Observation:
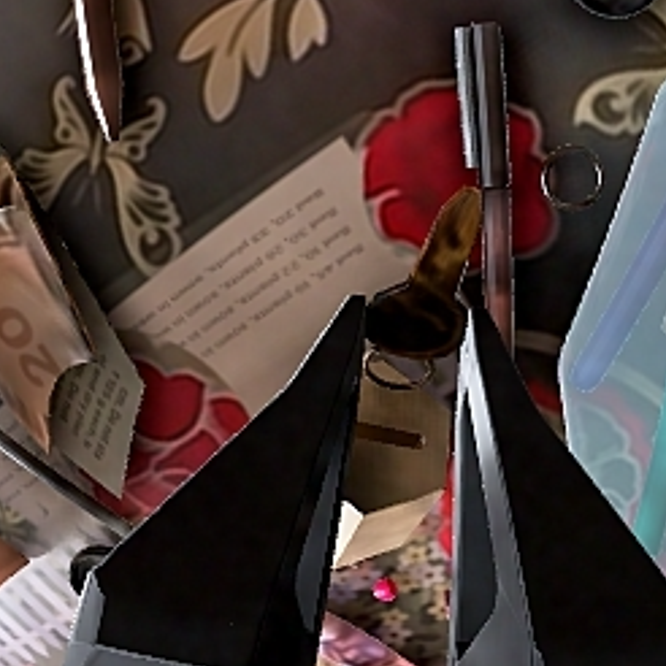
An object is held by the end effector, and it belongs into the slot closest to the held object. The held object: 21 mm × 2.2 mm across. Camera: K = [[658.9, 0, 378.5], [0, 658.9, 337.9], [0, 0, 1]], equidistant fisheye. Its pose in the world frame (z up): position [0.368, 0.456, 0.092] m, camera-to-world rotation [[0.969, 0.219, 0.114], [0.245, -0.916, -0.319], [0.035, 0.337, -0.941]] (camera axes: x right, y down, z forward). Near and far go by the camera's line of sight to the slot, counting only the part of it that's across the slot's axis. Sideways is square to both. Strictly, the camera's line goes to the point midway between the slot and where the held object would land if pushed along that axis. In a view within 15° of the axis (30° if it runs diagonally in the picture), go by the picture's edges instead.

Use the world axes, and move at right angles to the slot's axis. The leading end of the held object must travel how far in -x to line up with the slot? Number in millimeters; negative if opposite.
2
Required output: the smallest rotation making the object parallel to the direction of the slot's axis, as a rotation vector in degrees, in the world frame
[1, 0, 0]
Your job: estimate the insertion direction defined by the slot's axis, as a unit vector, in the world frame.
[0.00, -0.84, -0.54]
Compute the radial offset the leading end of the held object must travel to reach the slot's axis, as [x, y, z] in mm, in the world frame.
[-2.1, -6.3, 9.7]
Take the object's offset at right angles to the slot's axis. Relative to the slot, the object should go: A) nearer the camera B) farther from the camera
A
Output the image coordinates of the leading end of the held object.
[389, 387]
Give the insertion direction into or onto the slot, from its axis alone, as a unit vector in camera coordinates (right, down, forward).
[-0.22, 0.58, 0.78]
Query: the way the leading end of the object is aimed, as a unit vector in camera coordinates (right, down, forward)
[-0.22, 0.60, 0.77]
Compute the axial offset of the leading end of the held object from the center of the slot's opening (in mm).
0 mm
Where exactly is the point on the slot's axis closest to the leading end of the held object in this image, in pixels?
[374, 431]
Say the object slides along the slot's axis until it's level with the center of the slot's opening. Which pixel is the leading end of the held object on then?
[389, 388]
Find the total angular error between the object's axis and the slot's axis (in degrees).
1 degree
